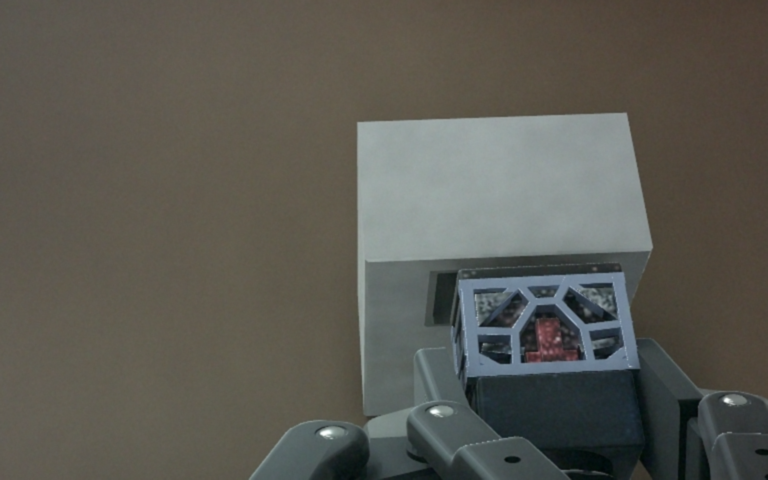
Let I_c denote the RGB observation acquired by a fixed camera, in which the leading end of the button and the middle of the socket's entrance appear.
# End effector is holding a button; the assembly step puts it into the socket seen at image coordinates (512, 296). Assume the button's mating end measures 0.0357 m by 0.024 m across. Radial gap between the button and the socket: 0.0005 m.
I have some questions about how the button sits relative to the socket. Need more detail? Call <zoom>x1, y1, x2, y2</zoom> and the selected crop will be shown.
<zoom>298, 10, 768, 480</zoom>
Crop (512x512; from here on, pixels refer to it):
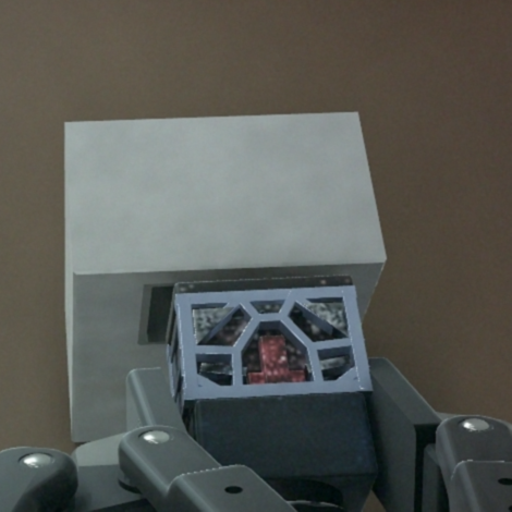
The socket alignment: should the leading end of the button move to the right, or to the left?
Left
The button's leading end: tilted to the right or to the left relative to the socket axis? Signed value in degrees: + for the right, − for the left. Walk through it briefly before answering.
Leading end at [257, 305]
30 mm back along its center line: [278, 445]
If it were straight, that would be at [276, 446]
The difference has a component of 1.6 px to the right
At about 5.43 px/mm, that's 1.6 / 5.43 = 0.3 mm
Its rear end leans asin(0.3 / 30) = 1° that way, so its leading end points to the left
=> -1
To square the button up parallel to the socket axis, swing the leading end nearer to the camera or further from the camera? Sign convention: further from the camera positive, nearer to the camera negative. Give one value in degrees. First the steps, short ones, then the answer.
If it were straight, the button would be seen about 62° from end-on
It's seen about 61° from end-on
Its rear end leans 62 - 61 = 1° nearer to the camera, so its leading end points further from the camera
=> -1
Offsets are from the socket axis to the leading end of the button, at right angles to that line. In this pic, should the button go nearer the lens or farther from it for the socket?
Farther
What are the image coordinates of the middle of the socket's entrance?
[233, 311]
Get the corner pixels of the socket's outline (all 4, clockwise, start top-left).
[151, 286], [326, 279], [308, 335], [145, 342]
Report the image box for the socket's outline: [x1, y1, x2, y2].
[145, 279, 326, 342]
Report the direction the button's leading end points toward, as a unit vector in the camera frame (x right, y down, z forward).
[-0.06, -0.84, 0.53]
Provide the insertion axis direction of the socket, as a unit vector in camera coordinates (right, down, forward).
[-0.06, -0.85, 0.52]
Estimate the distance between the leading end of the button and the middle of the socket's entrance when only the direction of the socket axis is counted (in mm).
11.4
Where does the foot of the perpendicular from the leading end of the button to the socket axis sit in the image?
[239, 359]
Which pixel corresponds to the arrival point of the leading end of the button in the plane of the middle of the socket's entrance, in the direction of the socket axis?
[250, 256]
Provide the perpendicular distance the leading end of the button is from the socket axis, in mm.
23.1
